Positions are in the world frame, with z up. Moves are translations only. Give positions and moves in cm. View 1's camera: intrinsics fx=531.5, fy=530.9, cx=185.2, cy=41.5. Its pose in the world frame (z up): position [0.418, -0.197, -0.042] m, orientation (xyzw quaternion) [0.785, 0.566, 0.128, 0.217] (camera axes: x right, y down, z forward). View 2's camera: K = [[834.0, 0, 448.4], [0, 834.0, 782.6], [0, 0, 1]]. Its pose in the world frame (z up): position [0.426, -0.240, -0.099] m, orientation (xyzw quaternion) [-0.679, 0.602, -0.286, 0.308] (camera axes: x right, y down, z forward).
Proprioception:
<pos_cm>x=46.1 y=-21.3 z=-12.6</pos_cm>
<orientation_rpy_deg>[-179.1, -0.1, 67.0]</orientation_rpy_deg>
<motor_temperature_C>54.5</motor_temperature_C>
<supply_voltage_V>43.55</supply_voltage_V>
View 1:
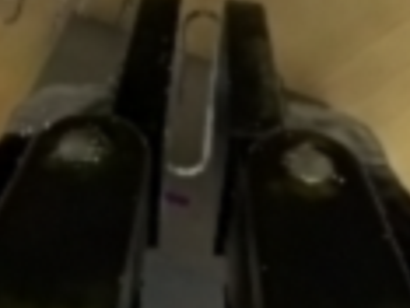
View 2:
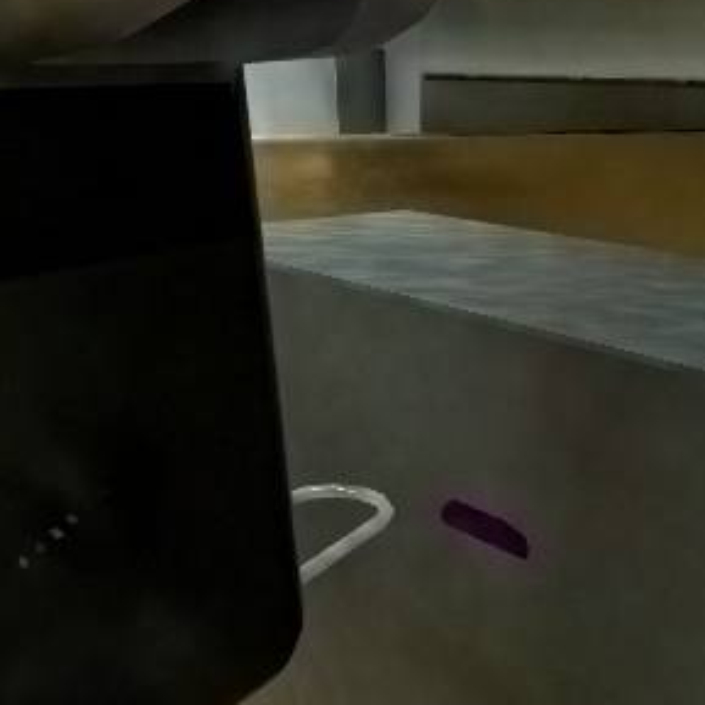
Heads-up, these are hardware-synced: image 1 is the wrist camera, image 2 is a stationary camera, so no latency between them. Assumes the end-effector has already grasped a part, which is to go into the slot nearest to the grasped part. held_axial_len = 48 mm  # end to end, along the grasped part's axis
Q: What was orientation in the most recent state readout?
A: [-179.1, -0.1, 67.0]
